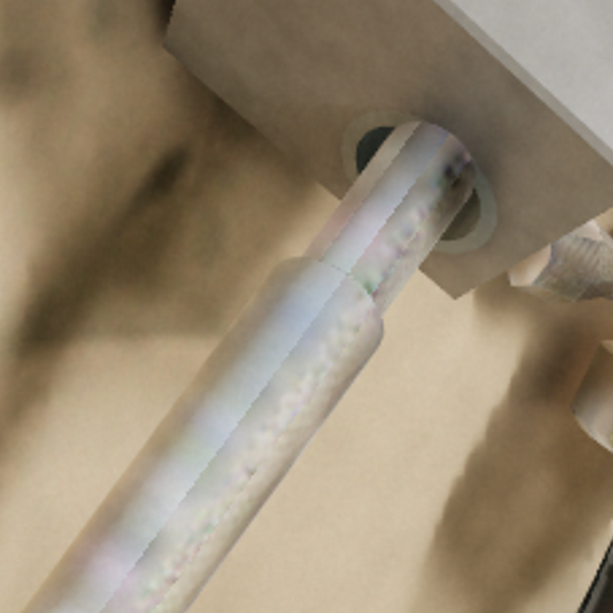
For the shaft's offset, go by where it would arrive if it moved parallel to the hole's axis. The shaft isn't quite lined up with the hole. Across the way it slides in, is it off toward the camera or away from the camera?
toward
